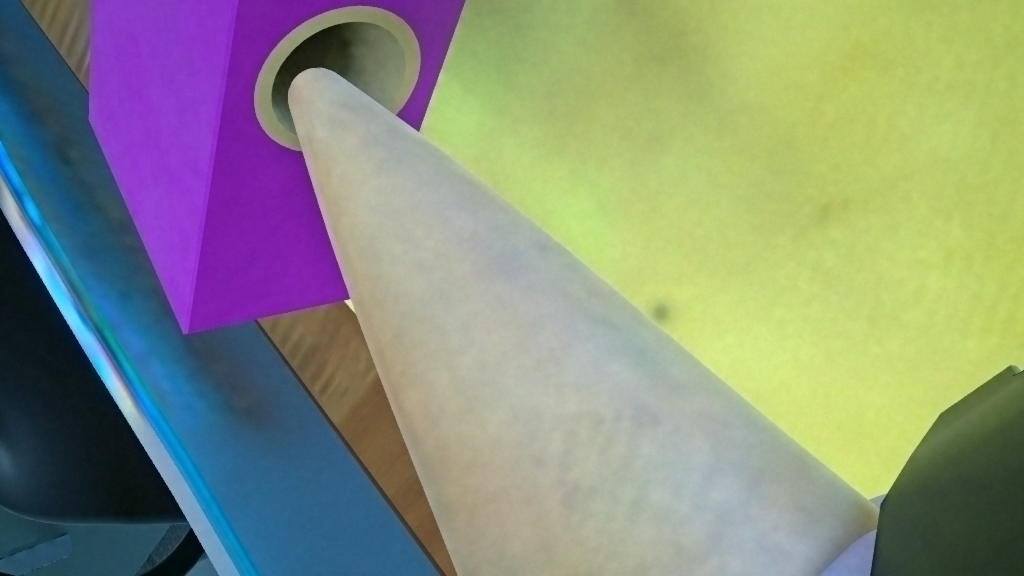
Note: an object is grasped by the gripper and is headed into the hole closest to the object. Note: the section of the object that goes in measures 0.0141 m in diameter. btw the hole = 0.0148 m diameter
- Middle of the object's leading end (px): [305, 78]
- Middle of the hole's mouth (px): [341, 84]
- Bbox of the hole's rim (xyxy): [271, 21, 405, 139]
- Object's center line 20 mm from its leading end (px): [420, 245]
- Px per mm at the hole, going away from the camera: 7.1
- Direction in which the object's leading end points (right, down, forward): [-0.55, -0.76, 0.33]
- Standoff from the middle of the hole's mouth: 5.8 mm
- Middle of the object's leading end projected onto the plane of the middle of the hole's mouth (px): [280, 39]
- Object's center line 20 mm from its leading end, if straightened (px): [406, 235]
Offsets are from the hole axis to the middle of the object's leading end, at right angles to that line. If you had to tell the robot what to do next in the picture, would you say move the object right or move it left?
I'd say move it right.
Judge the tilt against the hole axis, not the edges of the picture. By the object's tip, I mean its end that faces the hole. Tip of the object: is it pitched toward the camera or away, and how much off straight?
Toward, 7°
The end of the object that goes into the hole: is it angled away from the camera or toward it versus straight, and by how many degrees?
Toward the camera, 7°
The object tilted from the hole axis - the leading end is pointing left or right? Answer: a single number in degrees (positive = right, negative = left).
-1
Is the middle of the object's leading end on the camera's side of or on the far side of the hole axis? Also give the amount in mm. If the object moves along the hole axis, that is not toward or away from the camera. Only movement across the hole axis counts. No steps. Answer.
8.9 mm to the camera's side
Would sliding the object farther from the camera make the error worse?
No
